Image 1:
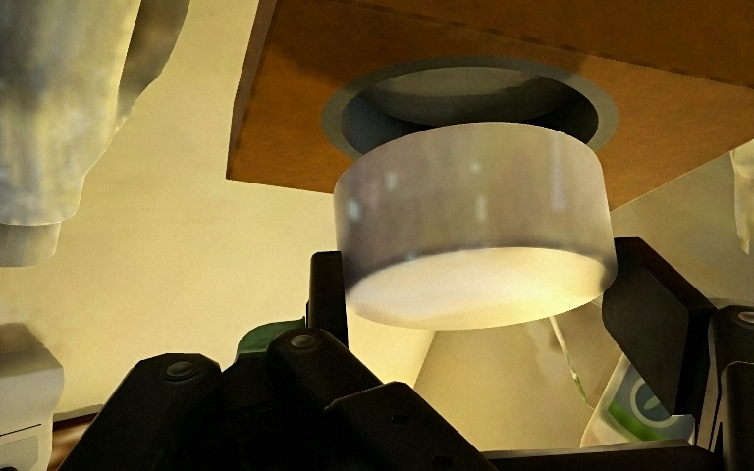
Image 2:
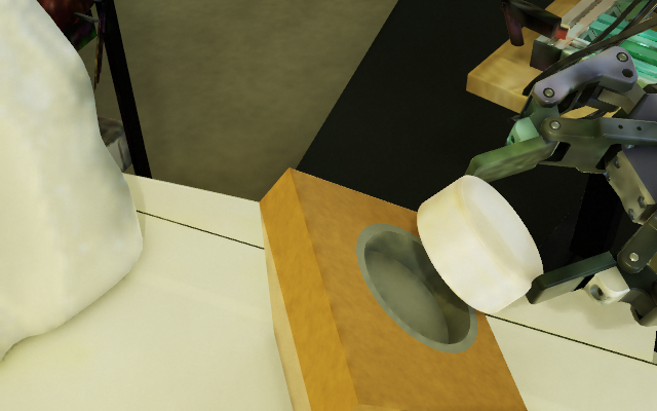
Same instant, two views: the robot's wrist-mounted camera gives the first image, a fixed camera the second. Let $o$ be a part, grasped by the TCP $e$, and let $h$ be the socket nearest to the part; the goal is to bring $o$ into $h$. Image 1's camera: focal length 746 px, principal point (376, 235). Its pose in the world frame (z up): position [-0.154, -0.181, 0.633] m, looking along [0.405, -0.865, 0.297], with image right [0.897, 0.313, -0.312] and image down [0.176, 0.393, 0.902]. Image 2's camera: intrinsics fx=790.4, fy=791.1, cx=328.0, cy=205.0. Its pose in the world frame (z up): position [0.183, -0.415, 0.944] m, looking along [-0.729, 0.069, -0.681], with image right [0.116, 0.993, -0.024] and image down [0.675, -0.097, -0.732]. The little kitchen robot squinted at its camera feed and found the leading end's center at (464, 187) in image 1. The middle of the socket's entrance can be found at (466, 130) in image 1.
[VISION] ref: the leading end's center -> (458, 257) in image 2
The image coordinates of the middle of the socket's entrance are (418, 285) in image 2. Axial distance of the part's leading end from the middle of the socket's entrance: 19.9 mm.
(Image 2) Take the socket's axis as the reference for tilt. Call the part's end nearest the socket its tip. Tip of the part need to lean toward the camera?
No

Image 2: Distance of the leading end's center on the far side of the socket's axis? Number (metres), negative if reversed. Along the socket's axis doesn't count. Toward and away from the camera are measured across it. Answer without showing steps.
0.0116

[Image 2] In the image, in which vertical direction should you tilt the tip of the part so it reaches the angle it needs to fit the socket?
Down

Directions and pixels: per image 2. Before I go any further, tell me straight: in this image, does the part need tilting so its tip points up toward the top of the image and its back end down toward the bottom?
No
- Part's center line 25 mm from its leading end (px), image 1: (476, 288)
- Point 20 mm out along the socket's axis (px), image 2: (446, 260)
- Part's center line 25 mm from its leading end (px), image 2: (500, 229)
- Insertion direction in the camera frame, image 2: [-0.59, 0.63, 0.51]
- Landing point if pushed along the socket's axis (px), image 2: (431, 281)
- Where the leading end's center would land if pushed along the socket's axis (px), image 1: (465, 110)

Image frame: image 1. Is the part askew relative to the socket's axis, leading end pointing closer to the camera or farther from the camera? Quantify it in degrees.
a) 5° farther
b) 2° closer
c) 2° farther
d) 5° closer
a

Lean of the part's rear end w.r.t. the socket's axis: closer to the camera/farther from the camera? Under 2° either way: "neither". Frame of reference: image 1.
Closer

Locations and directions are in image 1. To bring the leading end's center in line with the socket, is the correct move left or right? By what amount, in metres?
Right, 0.0002 m
